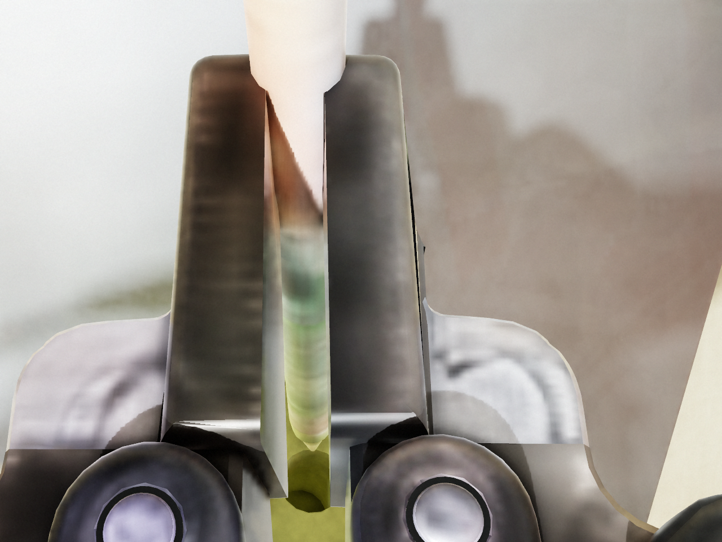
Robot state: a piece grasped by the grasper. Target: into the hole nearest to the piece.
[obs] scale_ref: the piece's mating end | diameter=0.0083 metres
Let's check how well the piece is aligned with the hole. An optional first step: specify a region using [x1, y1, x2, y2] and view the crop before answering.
[220, 362, 400, 542]
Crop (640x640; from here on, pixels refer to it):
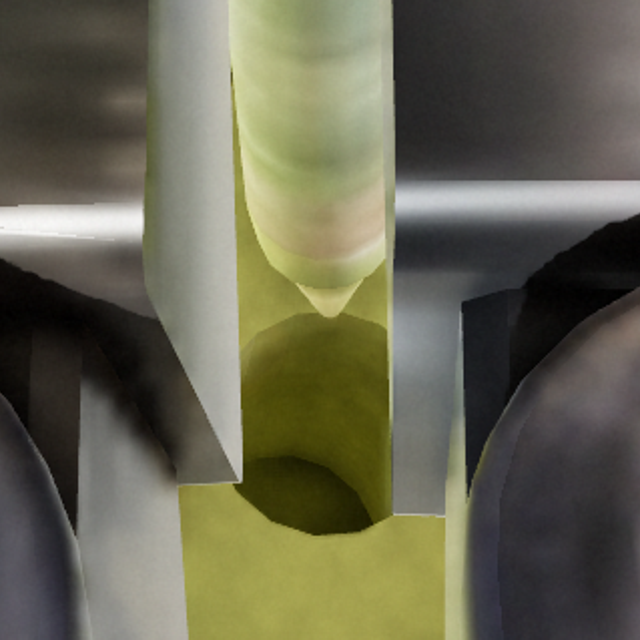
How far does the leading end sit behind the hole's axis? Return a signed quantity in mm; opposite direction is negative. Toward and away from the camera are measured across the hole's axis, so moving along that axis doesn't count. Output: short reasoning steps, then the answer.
Leading end at (330, 306), hole at (327, 421)
Gap along the axis ≈ 8.6 mm
Pushed straight in, it lands at (314, 353)
Its miss has a component of 60.1 px away from the viewer
Scale that way ≈ 16.29 px/mm
Offset = 60.1 / 16.29 = 3.7 mm
Answer: +3.7
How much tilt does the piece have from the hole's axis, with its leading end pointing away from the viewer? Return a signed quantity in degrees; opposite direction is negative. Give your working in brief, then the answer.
Leading end at (330, 306)
30 mm back along its center line: (323, 113)
If it were straight, that would be at (394, 105)
The difference has a component of 29.1 px toward the viewer
At about 18.87 px/mm, that's 29.1 / 18.87 = 1.5 mm
Its tail end leans asin(1.5 / 30) = 3° that way, so its leading end points away from the viewer
Answer: +3
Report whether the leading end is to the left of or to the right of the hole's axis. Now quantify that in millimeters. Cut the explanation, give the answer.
left, 2.0 mm
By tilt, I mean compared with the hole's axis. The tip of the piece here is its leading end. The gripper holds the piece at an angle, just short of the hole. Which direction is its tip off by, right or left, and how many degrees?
Right, 6 degrees
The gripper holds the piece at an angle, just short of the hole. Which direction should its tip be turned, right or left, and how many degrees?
Left, 6 degrees
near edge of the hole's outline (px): (290, 530)
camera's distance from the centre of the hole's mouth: 18.1 cm
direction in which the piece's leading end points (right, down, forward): [-0.04, 0.50, 0.86]
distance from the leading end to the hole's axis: 4.2 mm
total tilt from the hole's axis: 7°
